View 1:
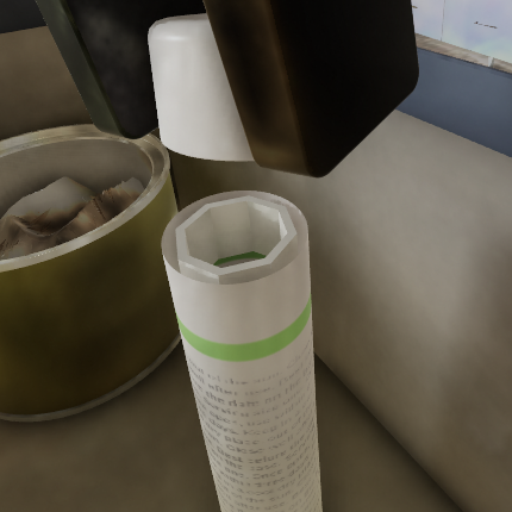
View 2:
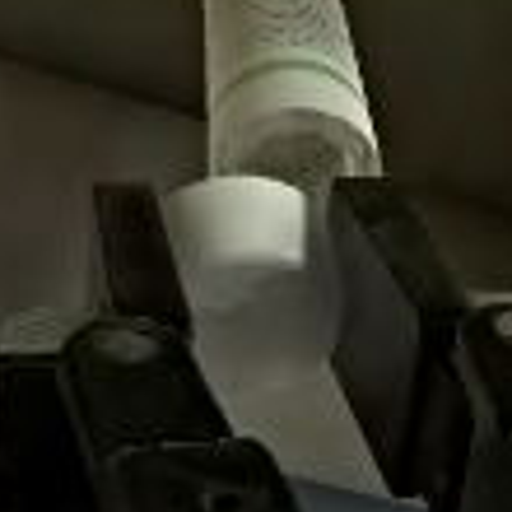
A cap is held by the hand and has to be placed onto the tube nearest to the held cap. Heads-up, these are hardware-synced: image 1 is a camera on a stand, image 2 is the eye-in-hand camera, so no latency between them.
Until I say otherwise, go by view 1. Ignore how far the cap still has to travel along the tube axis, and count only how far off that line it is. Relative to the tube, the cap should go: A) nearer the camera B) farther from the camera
B
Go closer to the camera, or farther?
Farther.
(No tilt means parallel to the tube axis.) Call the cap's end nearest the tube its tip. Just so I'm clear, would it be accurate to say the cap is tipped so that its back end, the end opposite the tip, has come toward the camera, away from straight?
No
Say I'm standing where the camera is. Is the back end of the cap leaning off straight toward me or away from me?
Away
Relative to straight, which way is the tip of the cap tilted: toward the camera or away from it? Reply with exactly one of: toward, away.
toward
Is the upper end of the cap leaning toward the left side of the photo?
No
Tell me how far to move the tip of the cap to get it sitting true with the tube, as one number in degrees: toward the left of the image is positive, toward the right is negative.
-2°
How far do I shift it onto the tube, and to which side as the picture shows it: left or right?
5 mm to the left
